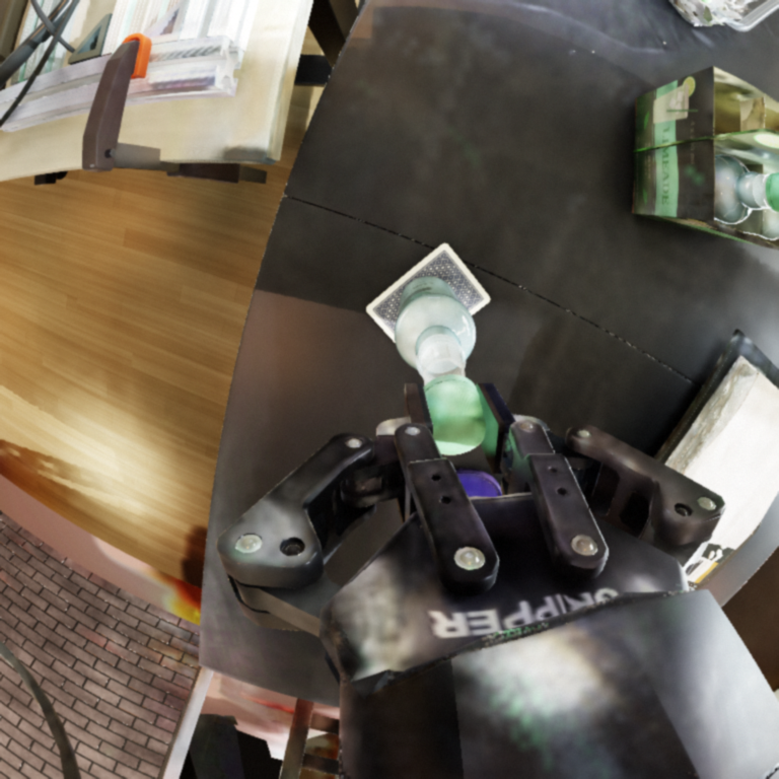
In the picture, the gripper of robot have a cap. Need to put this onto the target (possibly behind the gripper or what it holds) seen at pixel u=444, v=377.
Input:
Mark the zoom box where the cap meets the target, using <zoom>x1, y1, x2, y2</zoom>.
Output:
<zoom>380, 340, 500, 460</zoom>
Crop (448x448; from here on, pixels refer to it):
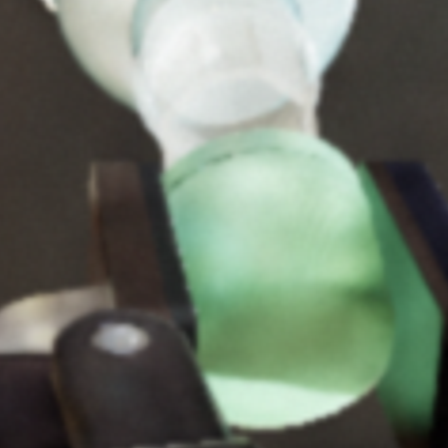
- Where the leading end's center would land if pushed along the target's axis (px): (242, 155)
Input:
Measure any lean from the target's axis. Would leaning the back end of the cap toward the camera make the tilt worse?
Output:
No
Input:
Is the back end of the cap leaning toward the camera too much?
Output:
No
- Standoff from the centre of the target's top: 15.4 mm
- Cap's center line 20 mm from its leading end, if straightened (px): (271, 293)
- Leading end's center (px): (254, 209)
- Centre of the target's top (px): (240, 141)
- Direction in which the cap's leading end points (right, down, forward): [-0.03, -0.68, 0.73]
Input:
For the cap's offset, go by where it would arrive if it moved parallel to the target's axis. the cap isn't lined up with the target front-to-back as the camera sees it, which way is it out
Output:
back, away from the camera
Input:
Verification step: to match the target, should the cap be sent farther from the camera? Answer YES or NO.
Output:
NO
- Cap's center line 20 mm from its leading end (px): (279, 341)
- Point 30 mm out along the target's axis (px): (263, 253)
